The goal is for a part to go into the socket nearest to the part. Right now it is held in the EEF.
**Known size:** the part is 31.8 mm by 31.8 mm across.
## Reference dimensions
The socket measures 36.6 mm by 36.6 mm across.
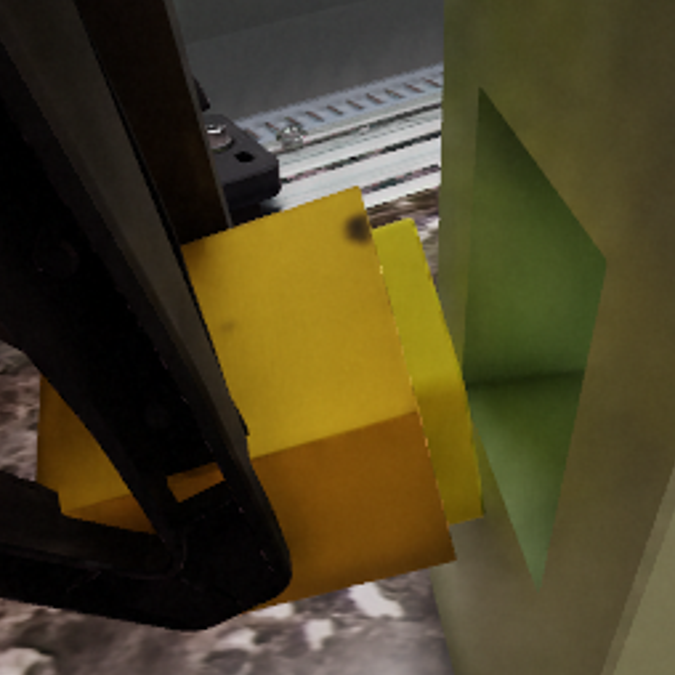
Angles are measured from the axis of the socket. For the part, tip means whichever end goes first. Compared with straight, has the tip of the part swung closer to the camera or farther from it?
closer
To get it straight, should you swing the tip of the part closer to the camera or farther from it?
farther
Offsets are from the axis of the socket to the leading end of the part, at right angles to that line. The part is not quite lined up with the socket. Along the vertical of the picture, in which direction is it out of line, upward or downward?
Downward
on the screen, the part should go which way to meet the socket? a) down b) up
b
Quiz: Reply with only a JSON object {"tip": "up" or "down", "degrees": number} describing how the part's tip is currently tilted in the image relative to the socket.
{"tip": "up", "degrees": 9}
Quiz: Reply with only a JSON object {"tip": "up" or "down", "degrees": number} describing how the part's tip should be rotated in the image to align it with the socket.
{"tip": "down", "degrees": 9}
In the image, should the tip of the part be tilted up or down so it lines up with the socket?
down
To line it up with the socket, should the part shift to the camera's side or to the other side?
the camera's side
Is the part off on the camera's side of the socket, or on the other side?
the other side
